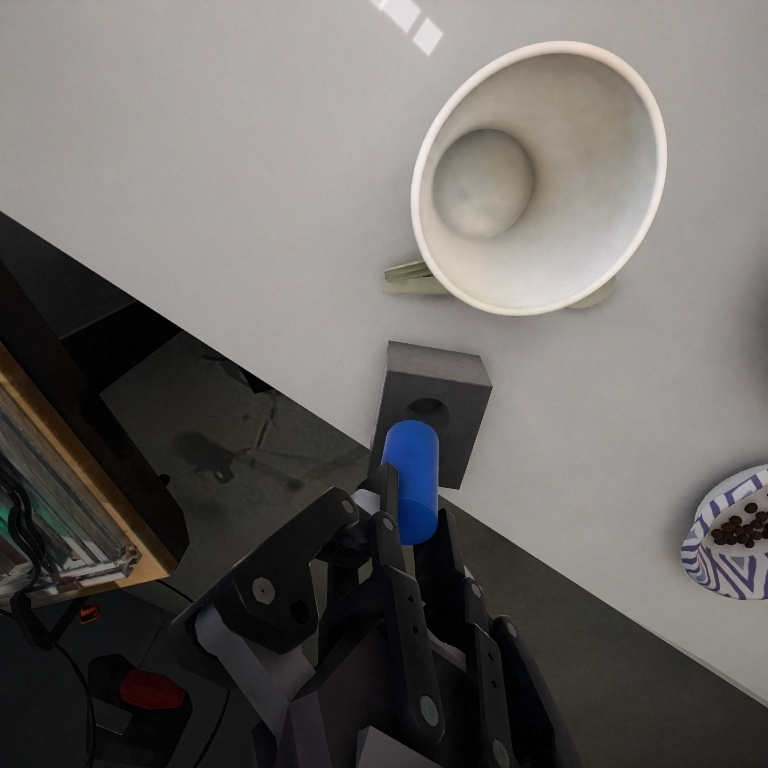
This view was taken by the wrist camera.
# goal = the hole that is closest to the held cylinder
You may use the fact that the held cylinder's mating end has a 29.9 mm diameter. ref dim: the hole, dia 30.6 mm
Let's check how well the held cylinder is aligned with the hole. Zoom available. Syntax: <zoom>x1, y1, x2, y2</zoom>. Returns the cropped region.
<zoom>260, 360, 470, 570</zoom>
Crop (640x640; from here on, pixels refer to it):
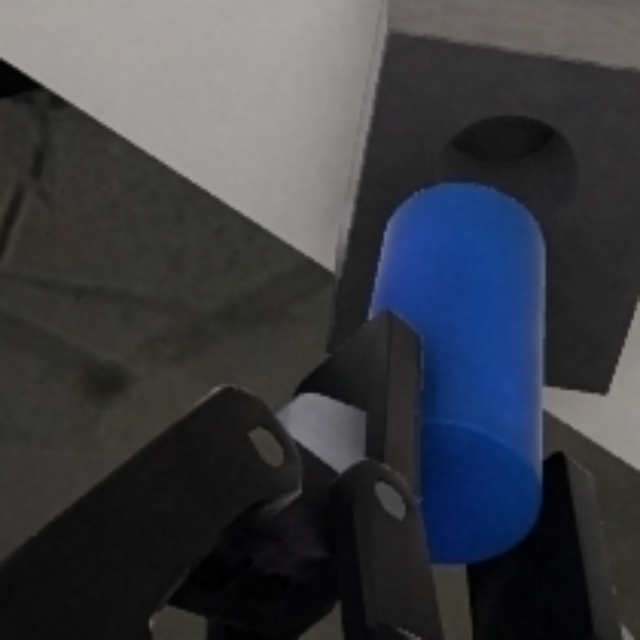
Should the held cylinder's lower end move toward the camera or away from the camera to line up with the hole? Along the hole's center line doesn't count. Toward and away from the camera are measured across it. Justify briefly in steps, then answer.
Leading end at [463, 248], hole at [507, 177]
Gap along the axis ≈ 34.8 mm
Pushed straight in, it lands at [459, 151]
Its miss has a component of 29.2 px toward the camera
Scale that way ≈ 4.05 px/mm
Offset = 29.2 / 4.05 = 7.2 mm
=> Away
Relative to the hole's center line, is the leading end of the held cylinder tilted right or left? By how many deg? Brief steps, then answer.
Leading end at [463, 248]
50 mm back along its center line: [444, 448]
If it were straight, that would be at [472, 441]
The difference has a component of 28.7 px left
At about 6.63 px/mm, that's 28.7 / 6.63 = 4.3 mm
Its tail end leans asin(4.3 / 50) = 5° that way, so its leading end points right
=> 5° right
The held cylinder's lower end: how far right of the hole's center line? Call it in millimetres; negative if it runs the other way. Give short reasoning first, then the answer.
Leading end at [463, 248], hole at [507, 177]
Gap along the axis ≈ 34.8 mm
Pushed straight in, it lands at [459, 151]
Its miss has a component of 45.5 px left
Scale that way ≈ 4.76 px/mm
Offset = 45.5 / 4.76 = 9.6 mm
=> -9.6
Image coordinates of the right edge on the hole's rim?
[579, 172]
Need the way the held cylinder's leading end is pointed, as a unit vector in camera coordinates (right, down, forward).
[0.12, -0.49, 0.87]
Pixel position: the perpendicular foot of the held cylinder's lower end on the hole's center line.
[517, 276]
